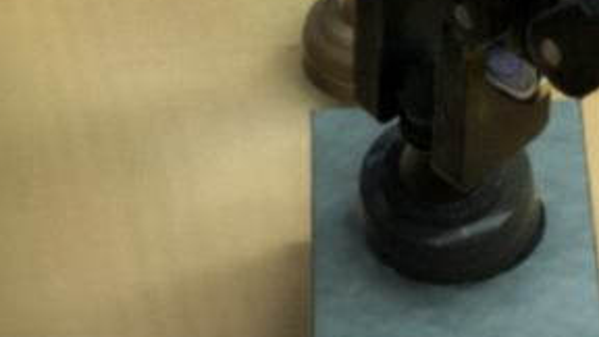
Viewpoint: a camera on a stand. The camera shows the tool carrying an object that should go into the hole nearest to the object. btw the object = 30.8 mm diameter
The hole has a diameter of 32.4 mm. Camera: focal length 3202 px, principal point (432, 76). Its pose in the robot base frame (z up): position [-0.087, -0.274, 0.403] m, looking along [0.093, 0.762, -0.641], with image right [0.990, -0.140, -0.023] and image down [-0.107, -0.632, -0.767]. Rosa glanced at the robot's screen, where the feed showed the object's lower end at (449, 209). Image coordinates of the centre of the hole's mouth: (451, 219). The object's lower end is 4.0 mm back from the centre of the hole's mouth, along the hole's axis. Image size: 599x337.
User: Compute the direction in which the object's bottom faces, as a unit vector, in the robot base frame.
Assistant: [0.09, 0.22, -0.97]
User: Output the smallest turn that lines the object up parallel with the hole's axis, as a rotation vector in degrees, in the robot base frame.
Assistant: [-13, 5, 0]
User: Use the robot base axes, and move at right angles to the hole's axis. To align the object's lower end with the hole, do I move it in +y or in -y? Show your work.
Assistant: Move right ≈ 0.3 mm, along [0.99, -0.13, 0.00]
Move away from the camera ≈ 1.6 mm, along [0.13, 0.99, 0.00]
y: 0.3 × -0.13 + 1.6 × 0.99 = 1.5 mm
=> +y
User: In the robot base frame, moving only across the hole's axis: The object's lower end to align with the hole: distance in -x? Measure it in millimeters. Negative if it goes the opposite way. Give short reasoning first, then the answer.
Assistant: Move right ≈ 0.3 mm, along [0.99, -0.13, 0.00]
Move away from the camera ≈ 1.6 mm, along [0.13, 0.99, 0.00]
x: 0.3 × 0.99 + 1.6 × 0.13 = 0.5 mm
=> -0.5
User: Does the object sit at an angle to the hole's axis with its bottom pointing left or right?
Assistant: Right
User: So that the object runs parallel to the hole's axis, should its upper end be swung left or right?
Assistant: Right
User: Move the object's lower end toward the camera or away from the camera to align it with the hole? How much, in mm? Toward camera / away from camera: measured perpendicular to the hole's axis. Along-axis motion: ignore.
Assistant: 1.6 mm away
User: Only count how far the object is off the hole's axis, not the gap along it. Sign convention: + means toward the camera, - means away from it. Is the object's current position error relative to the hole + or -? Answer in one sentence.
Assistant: The error is +.
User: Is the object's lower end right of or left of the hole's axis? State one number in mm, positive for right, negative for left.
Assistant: -0.3
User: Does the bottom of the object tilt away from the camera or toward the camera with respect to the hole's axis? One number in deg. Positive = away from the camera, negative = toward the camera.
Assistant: 13
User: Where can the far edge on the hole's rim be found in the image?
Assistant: (449, 157)
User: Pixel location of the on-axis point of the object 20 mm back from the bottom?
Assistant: (440, 141)
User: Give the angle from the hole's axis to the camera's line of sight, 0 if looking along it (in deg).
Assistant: 48
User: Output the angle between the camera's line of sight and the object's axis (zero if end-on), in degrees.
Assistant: 34
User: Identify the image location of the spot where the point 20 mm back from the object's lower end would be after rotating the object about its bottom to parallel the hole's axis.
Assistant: (447, 120)
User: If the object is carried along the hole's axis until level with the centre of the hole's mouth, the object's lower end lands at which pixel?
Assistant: (449, 226)
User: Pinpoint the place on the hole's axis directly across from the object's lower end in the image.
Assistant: (451, 202)
